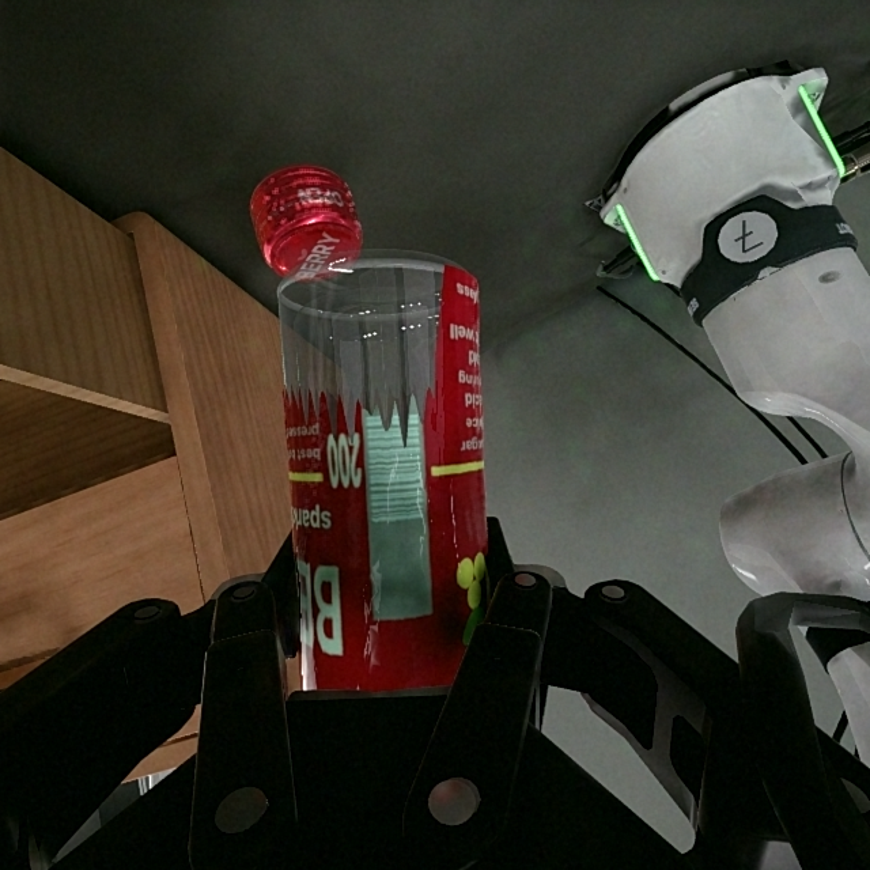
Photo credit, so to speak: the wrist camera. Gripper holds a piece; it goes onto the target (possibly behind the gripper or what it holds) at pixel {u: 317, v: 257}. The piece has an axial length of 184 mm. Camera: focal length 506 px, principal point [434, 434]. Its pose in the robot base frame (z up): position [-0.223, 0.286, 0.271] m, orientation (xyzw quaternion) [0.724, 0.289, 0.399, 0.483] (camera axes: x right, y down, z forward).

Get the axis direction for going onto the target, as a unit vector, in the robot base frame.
[0.00, 0.00, -1.00]
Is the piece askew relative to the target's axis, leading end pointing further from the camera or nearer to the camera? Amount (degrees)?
13° nearer
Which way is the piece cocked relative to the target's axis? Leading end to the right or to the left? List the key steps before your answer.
Leading end at [378, 278]
50 mm back along its center line: [387, 460]
If it were straight, that would be at [432, 449]
The difference has a component of 46.1 px to the left
At about 3.8 px/mm, that's 46.1 / 3.8 = 12.1 mm
Its rear end leans asin(12.1 / 50) = 14° that way, so its leading end points to the right
=> Right
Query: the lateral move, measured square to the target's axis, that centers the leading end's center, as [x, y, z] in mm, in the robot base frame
[-9.1, -11.1, 0.0]
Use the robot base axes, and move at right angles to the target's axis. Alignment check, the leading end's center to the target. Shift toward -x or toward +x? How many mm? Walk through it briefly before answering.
Move to the right ≈ -14.3 mm, along [0.54, 0.84, 0.00]
Move further from the camera ≈ -1.7 mm, along [0.84, -0.54, 0.00]
x: -14.3 × 0.54 + -1.7 × 0.84 = -9.2 mm
=> 9.2 mm -x
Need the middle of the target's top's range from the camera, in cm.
15.0 cm
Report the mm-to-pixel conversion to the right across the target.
3.7
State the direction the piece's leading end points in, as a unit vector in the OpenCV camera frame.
[-0.05, -1.00, 0.00]
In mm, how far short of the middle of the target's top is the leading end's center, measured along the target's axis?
10.1 mm
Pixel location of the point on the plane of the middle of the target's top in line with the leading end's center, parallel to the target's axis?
[368, 247]
